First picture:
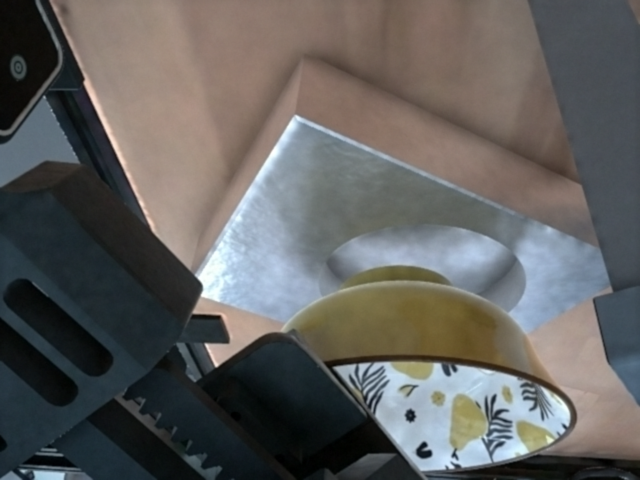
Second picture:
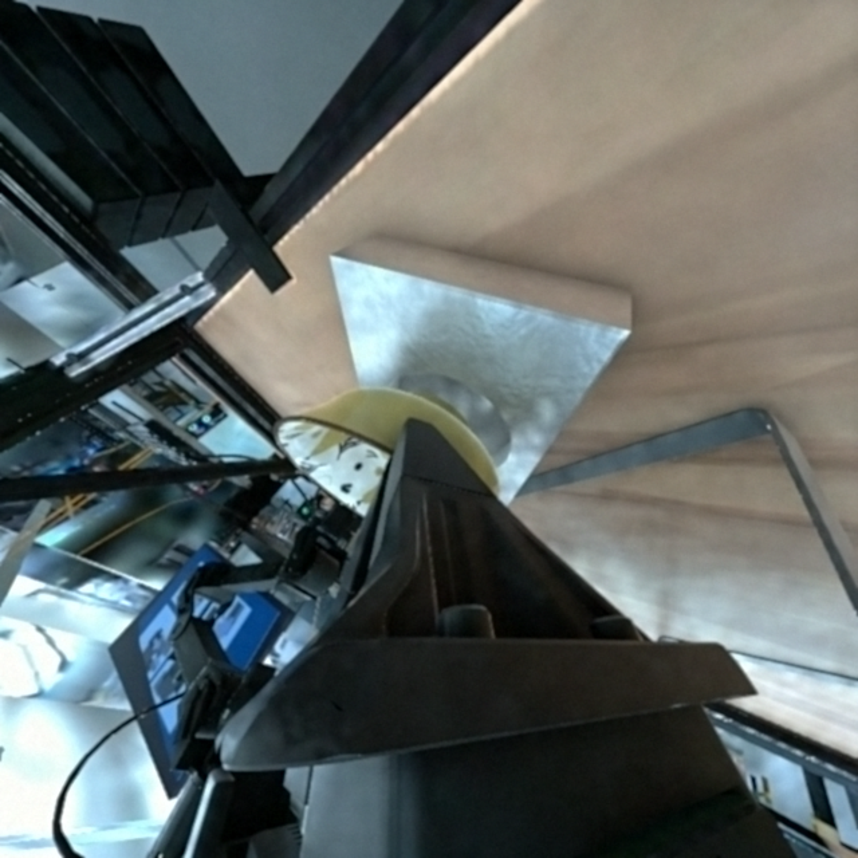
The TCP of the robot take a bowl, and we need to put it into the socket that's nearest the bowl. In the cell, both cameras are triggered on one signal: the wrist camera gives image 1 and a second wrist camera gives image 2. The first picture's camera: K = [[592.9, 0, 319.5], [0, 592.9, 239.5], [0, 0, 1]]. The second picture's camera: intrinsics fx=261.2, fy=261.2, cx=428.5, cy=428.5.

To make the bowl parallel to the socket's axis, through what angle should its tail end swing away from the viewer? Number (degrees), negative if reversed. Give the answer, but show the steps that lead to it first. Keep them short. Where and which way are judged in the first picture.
If it were straight, the bowl would be seen about 58° from end-on
It's seen about 59° from end-on
Its tail end leans 59 - 58 = 1° away from the viewer, so its leading end points toward the viewer
Answer: -1

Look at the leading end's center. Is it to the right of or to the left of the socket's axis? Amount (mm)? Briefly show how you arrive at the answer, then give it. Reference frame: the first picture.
Leading end at (395, 296), socket at (419, 288)
Gap along the axis ≈ 4.2 mm
Pushed straight in, it lands at (396, 288)
Its miss has a component of 23.6 px to the left
Scale that way ≈ 2.38 px/mm
Offset = 23.6 / 2.38 = 9.9 mm
Answer: 9.9 mm left

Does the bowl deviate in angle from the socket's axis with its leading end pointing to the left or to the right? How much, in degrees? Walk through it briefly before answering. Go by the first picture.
Leading end at (395, 296)
50 mm back along its center line: (401, 412)
If it were straight, that would be at (395, 410)
The difference has a component of 5.8 px to the right
At about 2.71 px/mm, that's 5.8 / 2.71 = 2.1 mm
Its tail end leans asin(2.1 / 50) = 2° that way, so its leading end points to the left
Answer: 2° left

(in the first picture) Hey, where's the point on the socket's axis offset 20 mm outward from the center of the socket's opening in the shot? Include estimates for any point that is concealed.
(420, 330)

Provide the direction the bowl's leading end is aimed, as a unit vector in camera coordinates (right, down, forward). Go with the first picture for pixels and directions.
[0.04, -0.81, 0.59]

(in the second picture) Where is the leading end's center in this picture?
(432, 422)

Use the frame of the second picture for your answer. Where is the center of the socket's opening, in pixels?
(442, 429)

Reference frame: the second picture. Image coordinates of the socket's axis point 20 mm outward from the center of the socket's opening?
(428, 453)

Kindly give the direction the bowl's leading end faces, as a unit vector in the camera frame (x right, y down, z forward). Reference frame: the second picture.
[0.44, -0.73, 0.52]

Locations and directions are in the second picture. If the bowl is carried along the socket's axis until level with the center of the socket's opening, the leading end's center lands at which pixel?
(435, 418)

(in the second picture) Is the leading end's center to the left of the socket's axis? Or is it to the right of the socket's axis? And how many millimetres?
7.3 mm left

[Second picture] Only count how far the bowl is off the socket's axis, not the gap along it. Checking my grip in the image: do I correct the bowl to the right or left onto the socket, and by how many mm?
Right, 7.3 mm
